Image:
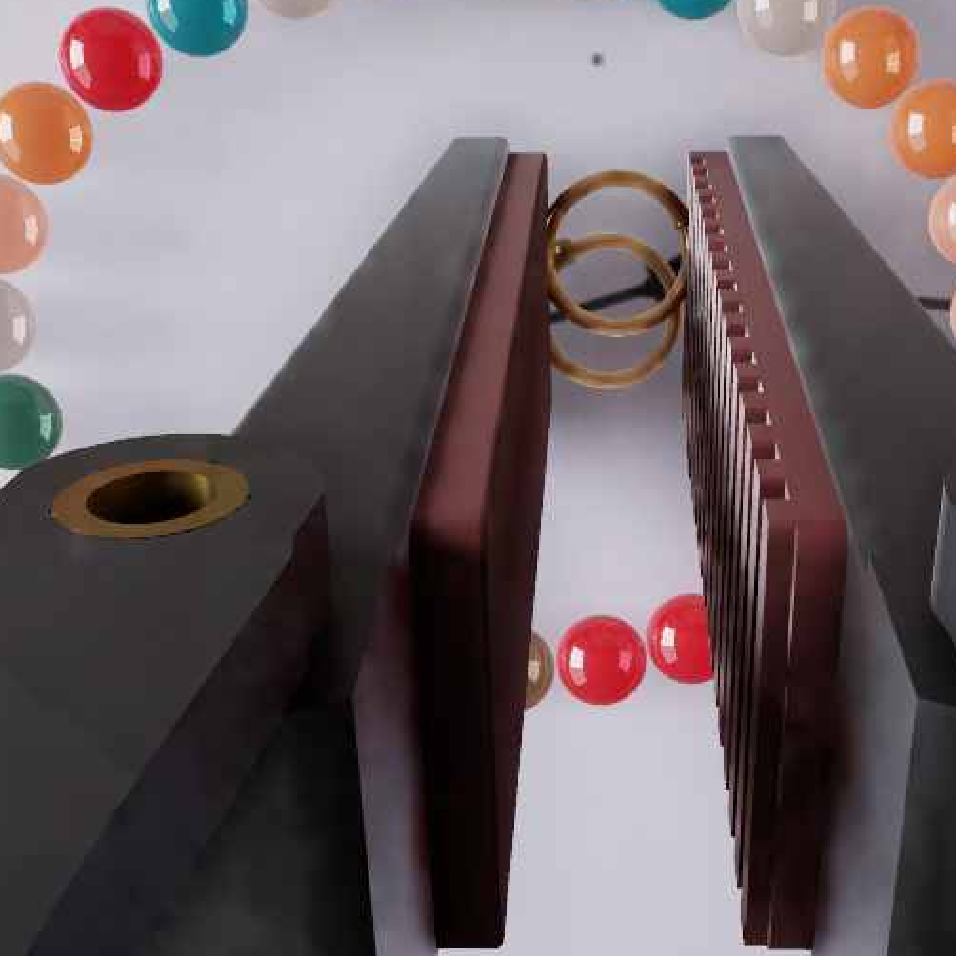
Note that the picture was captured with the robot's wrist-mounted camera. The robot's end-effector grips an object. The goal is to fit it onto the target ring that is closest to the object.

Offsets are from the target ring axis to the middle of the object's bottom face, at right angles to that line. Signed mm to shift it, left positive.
1 mm

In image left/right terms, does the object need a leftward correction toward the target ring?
Yes

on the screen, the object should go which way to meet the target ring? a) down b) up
a

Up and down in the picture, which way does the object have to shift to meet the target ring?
Down

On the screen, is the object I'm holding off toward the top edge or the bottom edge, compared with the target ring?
top
